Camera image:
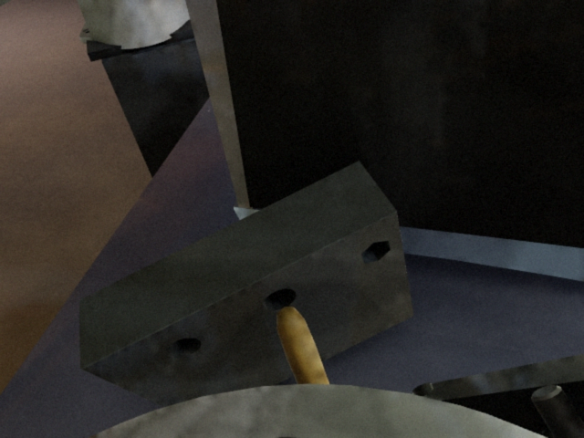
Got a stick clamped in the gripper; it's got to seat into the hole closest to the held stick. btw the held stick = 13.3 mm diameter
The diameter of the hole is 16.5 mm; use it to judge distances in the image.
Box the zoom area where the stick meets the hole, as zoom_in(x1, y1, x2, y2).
zoom_in(230, 230, 390, 390)
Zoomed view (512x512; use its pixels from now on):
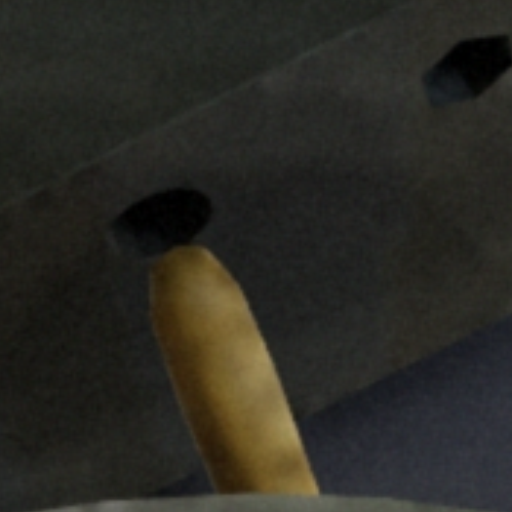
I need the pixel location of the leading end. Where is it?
[175, 253]
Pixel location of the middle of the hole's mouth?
[160, 224]
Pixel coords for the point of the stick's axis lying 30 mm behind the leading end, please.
[250, 448]
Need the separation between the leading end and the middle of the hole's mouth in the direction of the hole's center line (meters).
0.0070 m
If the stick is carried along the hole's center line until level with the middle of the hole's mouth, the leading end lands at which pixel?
[159, 214]
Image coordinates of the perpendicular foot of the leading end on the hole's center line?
[175, 263]
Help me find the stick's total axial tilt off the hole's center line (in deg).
0.8 deg
